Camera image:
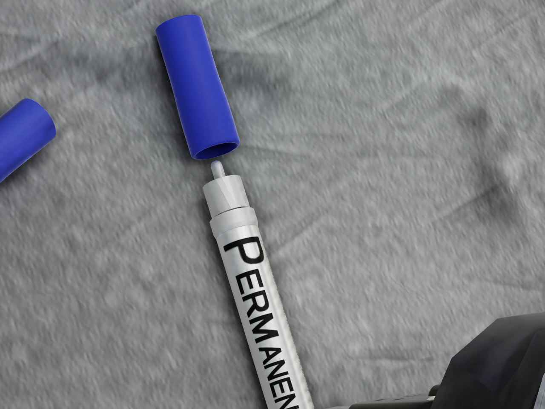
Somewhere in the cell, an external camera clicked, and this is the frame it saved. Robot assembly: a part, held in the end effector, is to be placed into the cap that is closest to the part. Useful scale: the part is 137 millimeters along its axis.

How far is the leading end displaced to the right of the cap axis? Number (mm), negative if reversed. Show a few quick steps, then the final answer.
Leading end at [214, 160], cap at [216, 150]
Gap along the axis ≈ 2.8 mm
Pushed straight in, it lands at [212, 152]
Its miss has a component of 4.1 px to the left
Scale that way ≈ 3.07 px/mm
Offset = 4.1 / 3.07 = 1.3 mm
Answer: -1.3

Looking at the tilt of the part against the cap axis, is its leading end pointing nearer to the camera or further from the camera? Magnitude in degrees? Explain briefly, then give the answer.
Leading end at [214, 160]
50 mm back along its center line: [259, 304]
If it were straight, that would be at [258, 305]
The difference has a component of 0.6 px nearer to the camera
At about 0.58 px/mm, that's 0.6 / 0.58 = 1.0 mm
Its back end leans asin(1.0 / 50) = 1° that way, so its leading end points further from the camera
Answer: 1 degree further

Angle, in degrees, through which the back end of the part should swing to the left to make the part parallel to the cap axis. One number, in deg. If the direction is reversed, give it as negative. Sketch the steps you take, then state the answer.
Leading end at [214, 160]
50 mm back along its center line: [259, 304]
If it were straight, that would be at [258, 305]
The difference has a component of 1.2 px to the right
At about 3.13 px/mm, that's 1.2 / 3.13 = 0.4 mm
Its back end leans asin(0.4 / 50) = 0° that way
Answer: 0
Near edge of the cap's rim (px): [214, 145]
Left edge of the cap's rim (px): [195, 157]
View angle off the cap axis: 75 degrees
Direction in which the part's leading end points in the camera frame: [-0.29, -0.92, 0.25]
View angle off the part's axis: 74 degrees
